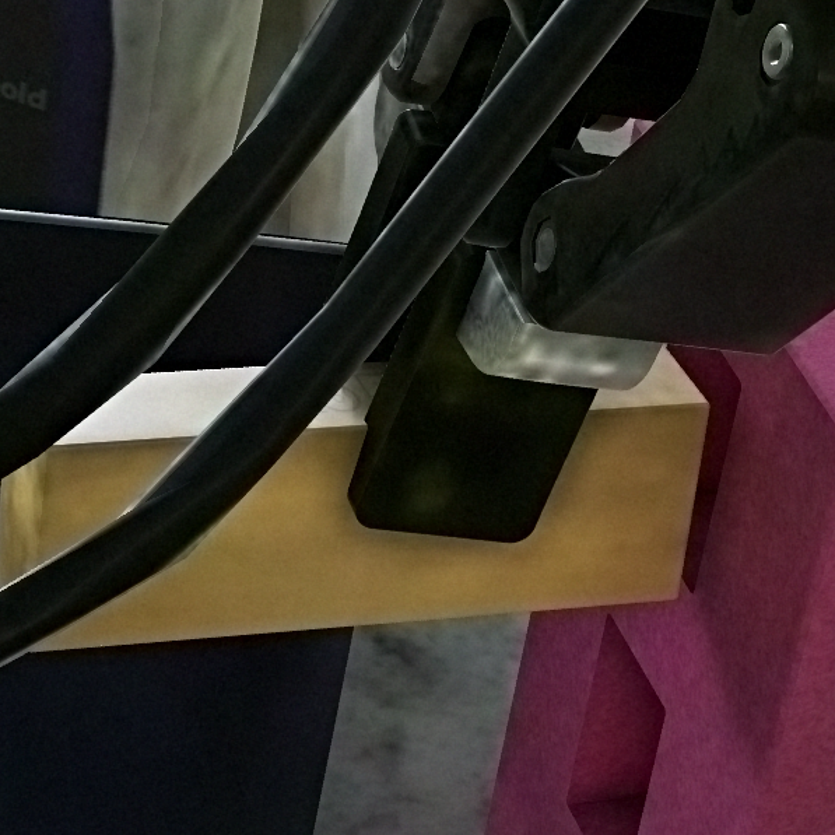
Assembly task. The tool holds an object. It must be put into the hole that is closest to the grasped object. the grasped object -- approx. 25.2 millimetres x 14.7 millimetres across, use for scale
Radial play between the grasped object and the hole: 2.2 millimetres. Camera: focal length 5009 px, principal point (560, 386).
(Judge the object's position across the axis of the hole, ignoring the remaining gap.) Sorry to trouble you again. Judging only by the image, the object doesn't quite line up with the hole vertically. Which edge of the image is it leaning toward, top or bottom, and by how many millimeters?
Bottom, 3.1 mm

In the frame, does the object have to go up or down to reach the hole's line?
It has to go up in the frame.

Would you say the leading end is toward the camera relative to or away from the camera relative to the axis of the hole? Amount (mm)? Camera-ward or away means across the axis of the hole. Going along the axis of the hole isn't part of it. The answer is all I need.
7.9 mm toward

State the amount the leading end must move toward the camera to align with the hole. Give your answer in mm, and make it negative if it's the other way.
-7.9

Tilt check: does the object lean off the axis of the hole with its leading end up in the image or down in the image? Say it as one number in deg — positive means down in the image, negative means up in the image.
0

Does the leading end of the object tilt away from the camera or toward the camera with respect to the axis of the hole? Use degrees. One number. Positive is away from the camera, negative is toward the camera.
0

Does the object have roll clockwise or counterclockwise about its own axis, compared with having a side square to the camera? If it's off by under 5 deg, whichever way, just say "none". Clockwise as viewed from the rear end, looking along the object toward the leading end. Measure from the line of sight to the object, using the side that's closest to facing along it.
Clockwise

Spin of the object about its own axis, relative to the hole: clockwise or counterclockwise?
Counterclockwise

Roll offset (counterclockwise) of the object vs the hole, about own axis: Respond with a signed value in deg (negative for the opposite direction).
6

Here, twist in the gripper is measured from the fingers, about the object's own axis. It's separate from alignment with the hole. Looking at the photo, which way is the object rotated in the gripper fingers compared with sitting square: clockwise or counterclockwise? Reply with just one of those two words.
counterclockwise

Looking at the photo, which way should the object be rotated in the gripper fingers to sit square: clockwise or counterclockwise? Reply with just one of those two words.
clockwise

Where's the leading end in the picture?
(671, 470)

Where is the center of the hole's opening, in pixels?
(686, 442)

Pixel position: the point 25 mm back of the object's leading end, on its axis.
(461, 485)

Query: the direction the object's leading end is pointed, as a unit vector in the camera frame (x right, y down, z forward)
[0.93, -0.06, 0.37]

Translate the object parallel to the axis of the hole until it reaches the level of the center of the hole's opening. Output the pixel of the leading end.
(716, 467)

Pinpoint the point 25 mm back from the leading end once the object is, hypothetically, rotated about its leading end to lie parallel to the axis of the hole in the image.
(462, 487)
